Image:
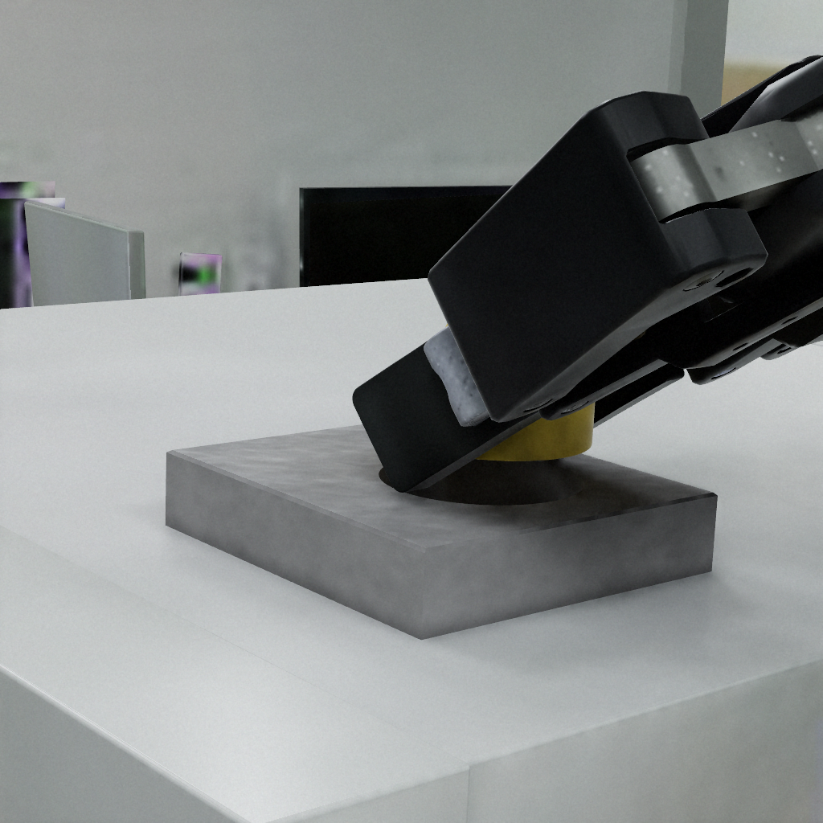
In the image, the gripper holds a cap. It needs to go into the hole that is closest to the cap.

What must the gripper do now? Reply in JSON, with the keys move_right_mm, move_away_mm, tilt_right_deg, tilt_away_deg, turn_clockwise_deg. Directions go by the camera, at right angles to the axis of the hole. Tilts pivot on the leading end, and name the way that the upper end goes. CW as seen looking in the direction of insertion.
{"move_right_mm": -1.7, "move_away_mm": 1.0, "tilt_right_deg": 0, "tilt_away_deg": -1, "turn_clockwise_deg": 0}

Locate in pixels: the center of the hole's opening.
(481, 478)

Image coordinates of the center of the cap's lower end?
(492, 438)

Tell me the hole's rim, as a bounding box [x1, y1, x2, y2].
[379, 453, 584, 505]

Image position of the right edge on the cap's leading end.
(592, 444)

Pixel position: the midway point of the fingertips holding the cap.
(449, 428)

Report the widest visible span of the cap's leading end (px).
199 px

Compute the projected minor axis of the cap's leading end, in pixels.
42 px

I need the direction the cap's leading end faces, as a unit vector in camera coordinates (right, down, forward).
[-0.05, 0.98, 0.20]

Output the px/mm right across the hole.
5.2

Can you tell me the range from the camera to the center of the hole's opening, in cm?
34.6 cm

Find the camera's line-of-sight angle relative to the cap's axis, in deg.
77.8°

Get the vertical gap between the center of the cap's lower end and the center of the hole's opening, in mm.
8 mm

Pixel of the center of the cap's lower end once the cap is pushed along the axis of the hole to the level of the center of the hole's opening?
(490, 479)
